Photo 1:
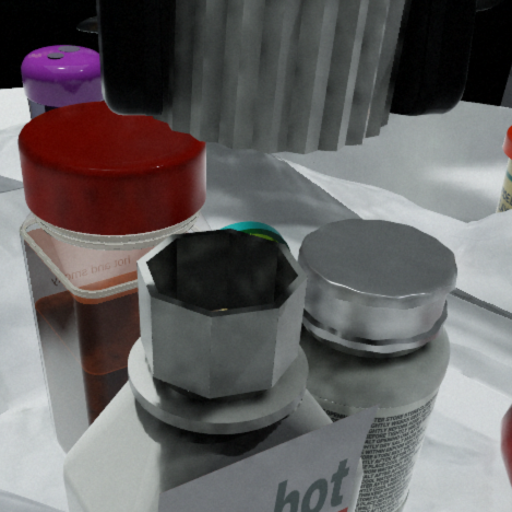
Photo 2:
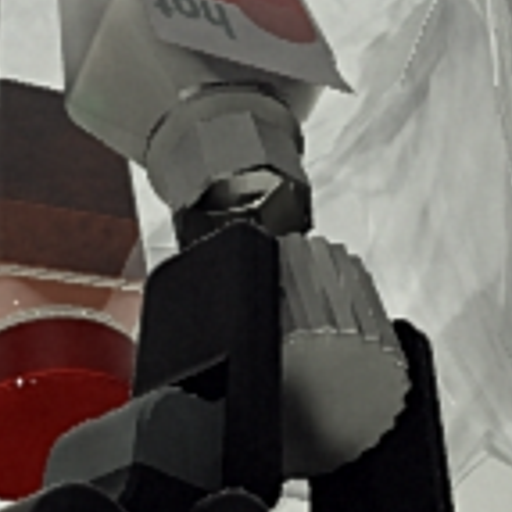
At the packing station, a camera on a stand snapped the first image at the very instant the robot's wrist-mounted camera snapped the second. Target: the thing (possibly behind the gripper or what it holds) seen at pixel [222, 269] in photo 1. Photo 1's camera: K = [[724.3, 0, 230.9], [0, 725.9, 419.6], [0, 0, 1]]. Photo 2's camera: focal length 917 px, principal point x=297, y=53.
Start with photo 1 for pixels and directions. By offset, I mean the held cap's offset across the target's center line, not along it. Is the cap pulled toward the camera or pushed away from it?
pulled
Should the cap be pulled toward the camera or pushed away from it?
pushed
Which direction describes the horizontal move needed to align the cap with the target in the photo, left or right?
Left
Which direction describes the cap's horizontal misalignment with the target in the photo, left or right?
Right
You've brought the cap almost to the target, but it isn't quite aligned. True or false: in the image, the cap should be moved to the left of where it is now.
True
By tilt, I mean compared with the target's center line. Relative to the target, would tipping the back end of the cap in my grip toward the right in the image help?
No
